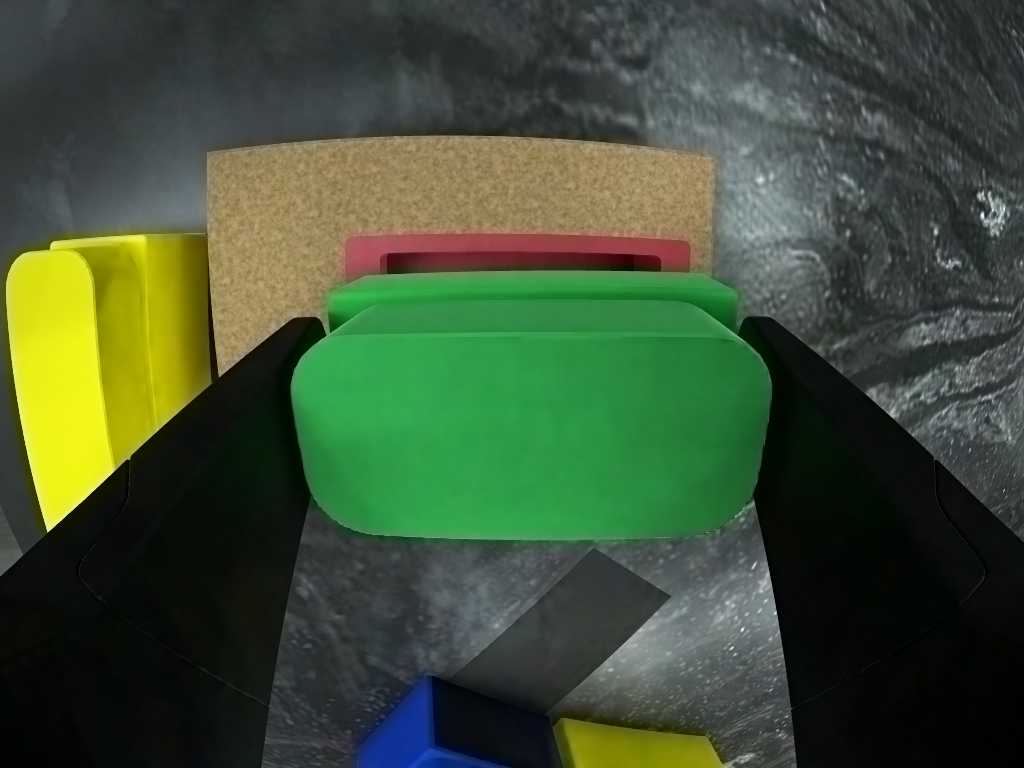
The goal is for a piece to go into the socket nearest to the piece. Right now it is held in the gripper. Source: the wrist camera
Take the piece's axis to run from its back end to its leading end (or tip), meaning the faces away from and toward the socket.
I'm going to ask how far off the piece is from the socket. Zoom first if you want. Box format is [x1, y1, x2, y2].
[240, 0, 810, 570]
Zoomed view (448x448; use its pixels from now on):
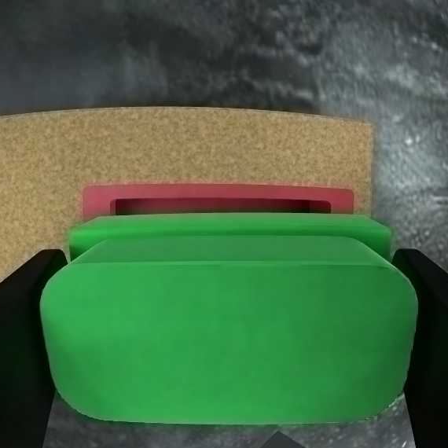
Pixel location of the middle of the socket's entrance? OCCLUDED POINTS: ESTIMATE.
x=224, y=254
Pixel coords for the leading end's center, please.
x=230, y=279
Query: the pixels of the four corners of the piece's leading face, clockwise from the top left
x=95, y=216, x=365, y=214, x=355, y=339, x=107, y=339
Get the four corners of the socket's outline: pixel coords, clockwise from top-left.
x=109, y=199, x=331, y=201, x=324, y=306, x=114, y=313
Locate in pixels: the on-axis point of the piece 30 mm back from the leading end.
x=228, y=330
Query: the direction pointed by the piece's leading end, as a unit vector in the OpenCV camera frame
[0.05, -0.34, 0.94]
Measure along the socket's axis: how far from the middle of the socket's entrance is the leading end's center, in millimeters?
Can't tell exactly when looking along the axis: about 14 to 27 mm. A look from the side would help.
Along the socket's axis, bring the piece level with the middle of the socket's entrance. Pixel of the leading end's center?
x=215, y=261
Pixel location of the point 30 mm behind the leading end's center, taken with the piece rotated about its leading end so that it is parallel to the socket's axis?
x=263, y=317
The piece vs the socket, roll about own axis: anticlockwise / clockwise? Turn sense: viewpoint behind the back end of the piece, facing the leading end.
anticlockwise
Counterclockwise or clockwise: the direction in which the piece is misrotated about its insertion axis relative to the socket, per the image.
counterclockwise
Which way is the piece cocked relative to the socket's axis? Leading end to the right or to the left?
right
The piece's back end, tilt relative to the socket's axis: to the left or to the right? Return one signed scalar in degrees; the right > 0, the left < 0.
-11
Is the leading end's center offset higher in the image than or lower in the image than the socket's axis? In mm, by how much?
lower, 2.0 mm
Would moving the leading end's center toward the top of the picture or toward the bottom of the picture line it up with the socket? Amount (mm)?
up, 2.0 mm
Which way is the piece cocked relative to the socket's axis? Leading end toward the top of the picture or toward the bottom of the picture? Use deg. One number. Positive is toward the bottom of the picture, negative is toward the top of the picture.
-4
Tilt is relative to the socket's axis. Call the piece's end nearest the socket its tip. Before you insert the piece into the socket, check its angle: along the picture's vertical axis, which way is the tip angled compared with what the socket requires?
Up
